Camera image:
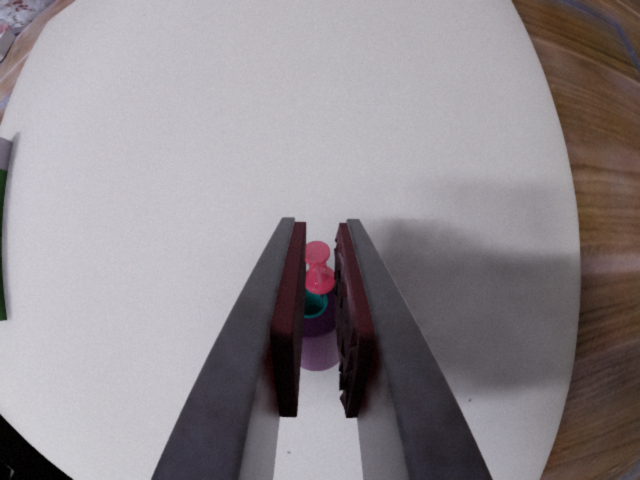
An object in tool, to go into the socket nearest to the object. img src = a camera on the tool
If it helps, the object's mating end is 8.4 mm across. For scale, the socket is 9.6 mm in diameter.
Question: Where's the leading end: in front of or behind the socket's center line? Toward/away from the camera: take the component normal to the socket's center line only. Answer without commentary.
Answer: In front
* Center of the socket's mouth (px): (309, 302)
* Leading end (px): (322, 300)
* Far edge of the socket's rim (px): (307, 289)
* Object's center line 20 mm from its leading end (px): (316, 260)
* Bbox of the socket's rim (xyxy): [294, 289, 324, 315]
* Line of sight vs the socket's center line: 31°
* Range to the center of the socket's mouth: 9.0 cm
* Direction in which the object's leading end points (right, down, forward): [0.08, 0.67, 0.73]
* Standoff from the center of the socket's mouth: 1 mm
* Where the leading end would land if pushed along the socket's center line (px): (322, 302)
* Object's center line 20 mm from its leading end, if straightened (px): (318, 259)
